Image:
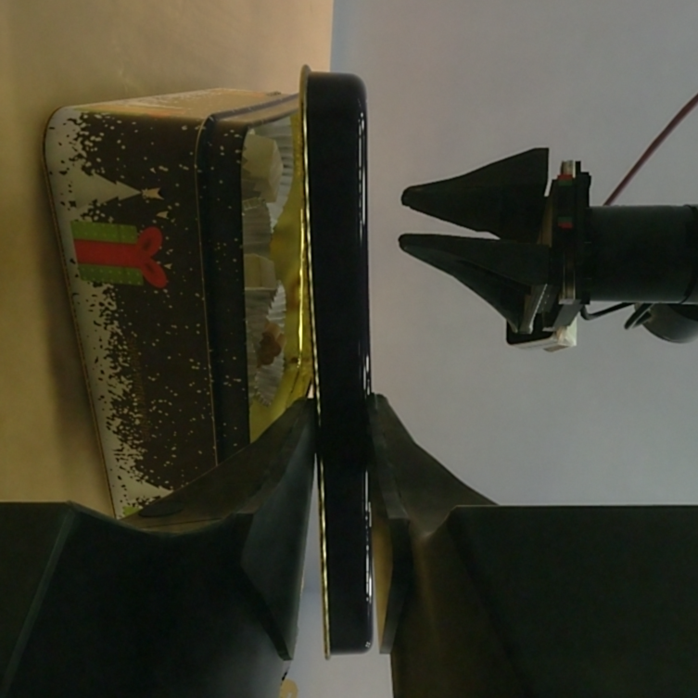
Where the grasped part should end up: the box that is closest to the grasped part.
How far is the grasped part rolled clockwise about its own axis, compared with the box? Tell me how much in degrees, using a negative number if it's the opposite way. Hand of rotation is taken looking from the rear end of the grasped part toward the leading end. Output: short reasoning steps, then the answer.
Across its leading end, its midline runs from (316, 97) to (329, 521)
Matched to the box, that would run from (314, 95) to (330, 498)
So it's rolled about 11° clockwise
Answer: 11
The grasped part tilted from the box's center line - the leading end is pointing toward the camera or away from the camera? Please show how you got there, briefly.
If it were straight, the grasped part would be seen about 84° from end-on
It's seen about 87° from end-on
Its rear end leans 87 - 84 = 3° away from the camera, so its leading end points toward the camera
Answer: toward
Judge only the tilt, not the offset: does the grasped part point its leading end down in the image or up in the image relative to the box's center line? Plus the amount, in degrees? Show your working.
Leading end at (323, 333)
10 mm back along its center line: (348, 333)
If it were straight, that would be at (348, 336)
The difference has a component of 2.6 px up in the image
At about 2.43 px/mm, that's 2.6 / 2.43 = 1.1 mm
Its rear end leans asin(1.1 / 10) = 6° that way, so its leading end points down in the image
Answer: down, 6°
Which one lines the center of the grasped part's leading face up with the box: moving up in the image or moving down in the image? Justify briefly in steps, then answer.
Leading end at (323, 333), box at (295, 302)
Gap along the axis ≈ 18.7 mm
Pushed straight on, it lands at (279, 329)
Its miss has a component of 28.8 px down in the image
Scale that way ≈ 2.26 px/mm
Offset = 28.8 / 2.26 = 12.7 mm
Answer: up
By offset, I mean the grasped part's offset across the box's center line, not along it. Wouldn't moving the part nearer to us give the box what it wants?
No
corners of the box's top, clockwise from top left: (235, 126), (326, 95), (317, 368), (253, 577)
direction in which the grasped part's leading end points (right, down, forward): [-1.00, 0.02, -0.01]
